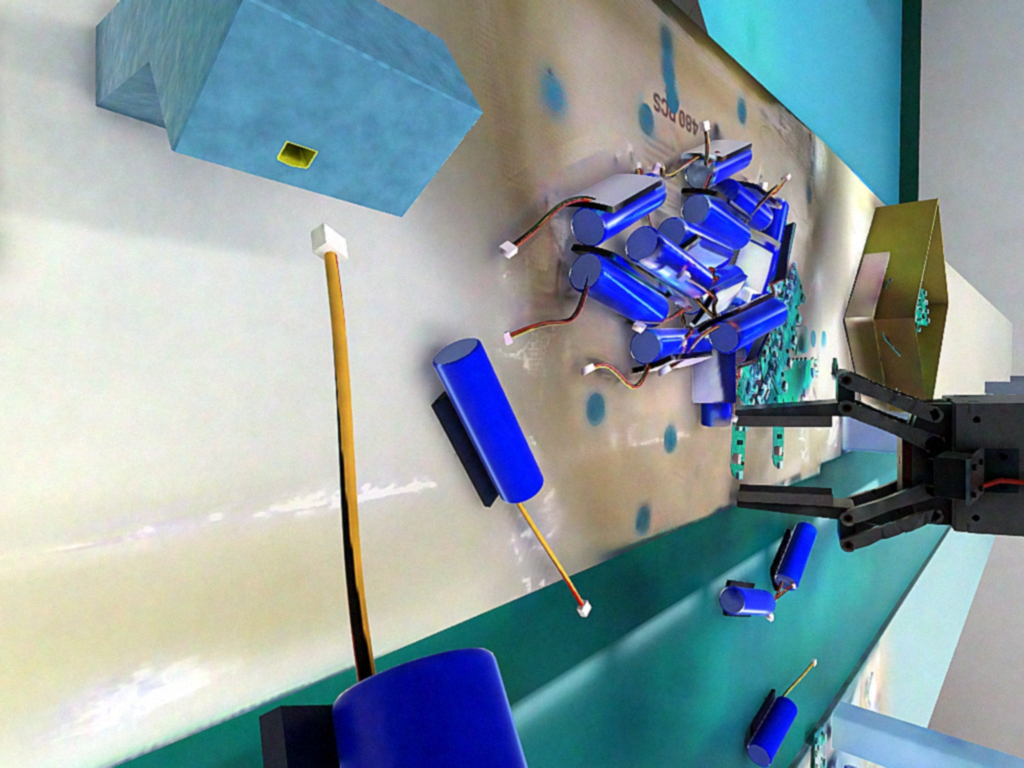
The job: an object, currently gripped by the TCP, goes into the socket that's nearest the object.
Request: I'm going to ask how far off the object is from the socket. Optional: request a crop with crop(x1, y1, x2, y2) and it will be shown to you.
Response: crop(120, 90, 570, 540)
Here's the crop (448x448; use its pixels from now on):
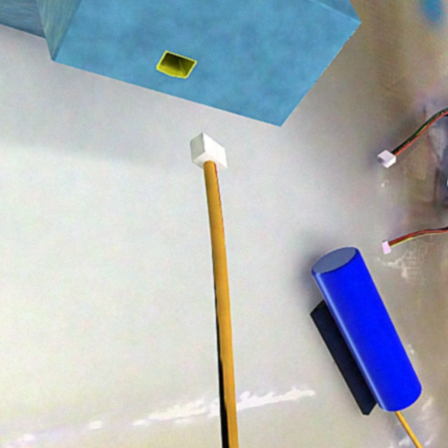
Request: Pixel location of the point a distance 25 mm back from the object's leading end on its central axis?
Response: (229, 247)
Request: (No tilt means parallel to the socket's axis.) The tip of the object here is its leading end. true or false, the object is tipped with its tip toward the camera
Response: false
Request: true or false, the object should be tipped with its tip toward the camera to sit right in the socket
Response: true
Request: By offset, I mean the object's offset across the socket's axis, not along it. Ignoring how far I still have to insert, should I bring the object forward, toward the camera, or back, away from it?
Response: I should bring it back.
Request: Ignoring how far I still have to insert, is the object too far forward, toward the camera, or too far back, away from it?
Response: It's too far forward.
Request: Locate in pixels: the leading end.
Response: (206, 145)
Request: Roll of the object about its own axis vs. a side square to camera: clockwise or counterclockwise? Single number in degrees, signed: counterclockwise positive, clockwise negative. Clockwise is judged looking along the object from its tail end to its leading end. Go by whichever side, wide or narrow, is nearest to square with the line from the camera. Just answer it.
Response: 34.9
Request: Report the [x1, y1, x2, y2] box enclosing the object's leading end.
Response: [188, 131, 224, 158]
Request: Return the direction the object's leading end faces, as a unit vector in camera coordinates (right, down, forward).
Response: [-0.31, -0.79, 0.53]
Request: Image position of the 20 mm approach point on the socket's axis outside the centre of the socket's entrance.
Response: (201, 135)
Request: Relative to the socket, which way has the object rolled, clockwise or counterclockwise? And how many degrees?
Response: 18.8° clockwise
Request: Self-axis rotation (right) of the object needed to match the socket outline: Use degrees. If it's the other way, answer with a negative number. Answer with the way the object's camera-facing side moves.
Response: -18.8
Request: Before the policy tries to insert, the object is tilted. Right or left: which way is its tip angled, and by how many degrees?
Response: Right, 4.8 degrees
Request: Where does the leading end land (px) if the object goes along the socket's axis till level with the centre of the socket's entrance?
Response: (168, 41)
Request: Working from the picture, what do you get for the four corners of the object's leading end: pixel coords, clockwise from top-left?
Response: (188, 142), (202, 131), (224, 147), (210, 158)
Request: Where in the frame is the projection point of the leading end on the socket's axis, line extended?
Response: (212, 166)
